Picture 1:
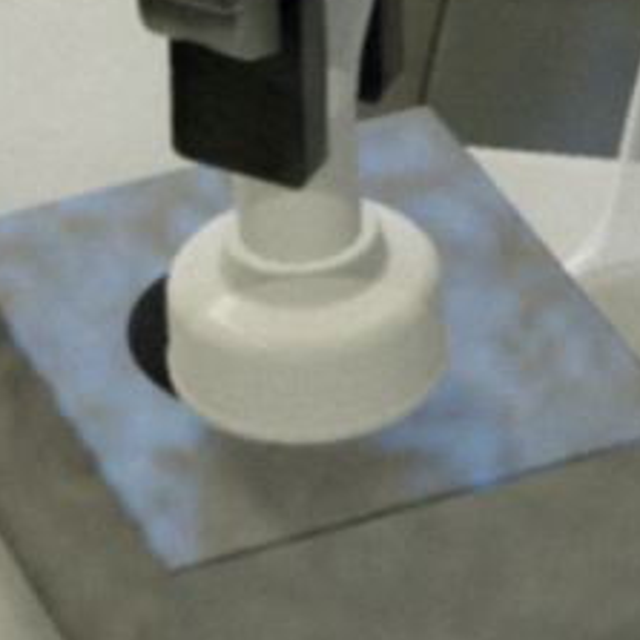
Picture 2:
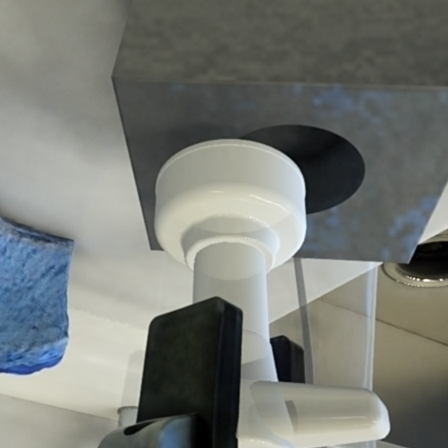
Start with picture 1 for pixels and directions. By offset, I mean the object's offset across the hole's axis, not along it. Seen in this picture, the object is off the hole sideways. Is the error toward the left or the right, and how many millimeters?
Toward the right, 6.4 mm
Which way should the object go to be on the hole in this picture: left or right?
left
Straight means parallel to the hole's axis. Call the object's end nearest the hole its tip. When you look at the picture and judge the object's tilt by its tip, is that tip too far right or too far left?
The tip is too far right.
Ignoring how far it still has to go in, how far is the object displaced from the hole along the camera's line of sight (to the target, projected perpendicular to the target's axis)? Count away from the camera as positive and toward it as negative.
-15.6 mm
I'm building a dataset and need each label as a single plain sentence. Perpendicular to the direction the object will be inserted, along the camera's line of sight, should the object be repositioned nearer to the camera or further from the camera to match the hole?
It should be repositioned further from the camera.
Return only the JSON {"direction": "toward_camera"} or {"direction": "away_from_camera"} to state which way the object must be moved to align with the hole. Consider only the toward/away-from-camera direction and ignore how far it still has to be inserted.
{"direction": "away_from_camera"}
